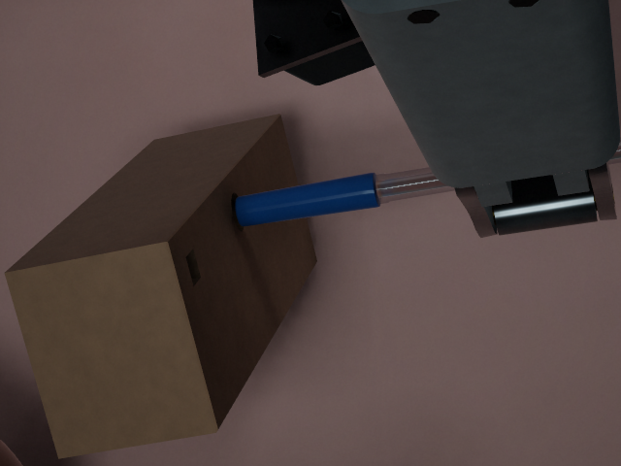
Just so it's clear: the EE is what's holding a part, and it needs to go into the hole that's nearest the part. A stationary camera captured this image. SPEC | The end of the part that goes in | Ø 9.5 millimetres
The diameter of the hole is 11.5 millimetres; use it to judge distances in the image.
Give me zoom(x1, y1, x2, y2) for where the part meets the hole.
zoom(200, 130, 380, 310)
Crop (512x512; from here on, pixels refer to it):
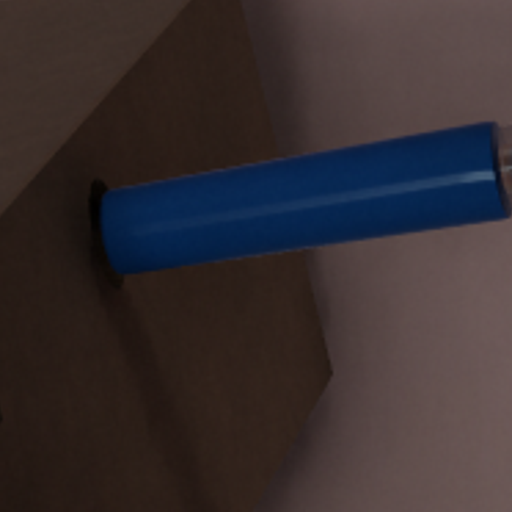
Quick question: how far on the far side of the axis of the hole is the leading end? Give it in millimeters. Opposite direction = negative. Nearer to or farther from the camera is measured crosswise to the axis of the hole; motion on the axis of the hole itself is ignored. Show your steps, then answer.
Leading end at (109,233), hole at (107,233)
Gap along the axis ≈ 2.1 mm
Pushed straight in, it lands at (90,237)
Its miss has a component of 17.6 px toward the camera
Scale that way ≈ 2.63 px/mm
Offset = 17.6 / 2.63 = 6.7 mm
=> -6.7
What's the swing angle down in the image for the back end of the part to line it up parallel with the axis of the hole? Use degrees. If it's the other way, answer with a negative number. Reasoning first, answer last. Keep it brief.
Leading end at (109,233)
30 mm back along its center line: (397,186)
If it were straight, that would be at (394,177)
The difference has a component of 8.9 px down in the image
At about 10.08 px/mm, that's 8.9 / 10.08 = 0.9 mm
Its back end leans asin(0.9 / 30) = 2° that way, so its leading end points up in the image
=> -2
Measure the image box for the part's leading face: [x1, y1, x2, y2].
[96, 190, 122, 276]
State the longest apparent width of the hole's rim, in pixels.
113
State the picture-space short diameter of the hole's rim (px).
30
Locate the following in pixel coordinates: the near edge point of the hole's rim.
(92,236)
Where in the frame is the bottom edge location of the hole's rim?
(118,289)
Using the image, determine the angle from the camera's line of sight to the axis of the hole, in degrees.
75
